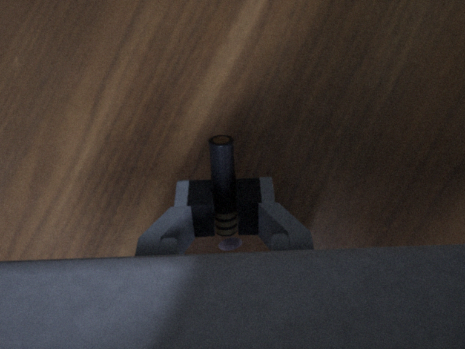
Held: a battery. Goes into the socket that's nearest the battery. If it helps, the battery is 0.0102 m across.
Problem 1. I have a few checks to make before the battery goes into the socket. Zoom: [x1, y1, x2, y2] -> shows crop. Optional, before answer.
[150, 110, 300, 260]
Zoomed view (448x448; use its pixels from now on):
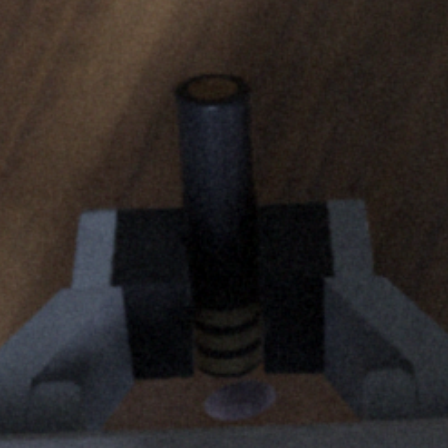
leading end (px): (228, 363)
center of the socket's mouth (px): (240, 400)
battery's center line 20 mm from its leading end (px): (221, 247)
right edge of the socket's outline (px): (275, 392)
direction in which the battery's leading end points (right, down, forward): [0.04, 0.87, 0.50]
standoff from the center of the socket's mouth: 8.6 mm
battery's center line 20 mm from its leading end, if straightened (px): (203, 241)
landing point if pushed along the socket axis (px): (239, 413)

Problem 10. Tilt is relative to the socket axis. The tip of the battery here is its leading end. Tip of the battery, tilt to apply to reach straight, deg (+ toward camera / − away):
8°

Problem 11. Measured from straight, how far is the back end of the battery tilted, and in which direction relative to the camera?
8°, toward the camera

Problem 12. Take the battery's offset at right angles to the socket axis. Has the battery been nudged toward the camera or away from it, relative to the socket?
Toward it

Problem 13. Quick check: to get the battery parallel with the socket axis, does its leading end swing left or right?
right

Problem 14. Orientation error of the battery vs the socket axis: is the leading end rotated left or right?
left
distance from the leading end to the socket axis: 3.9 mm
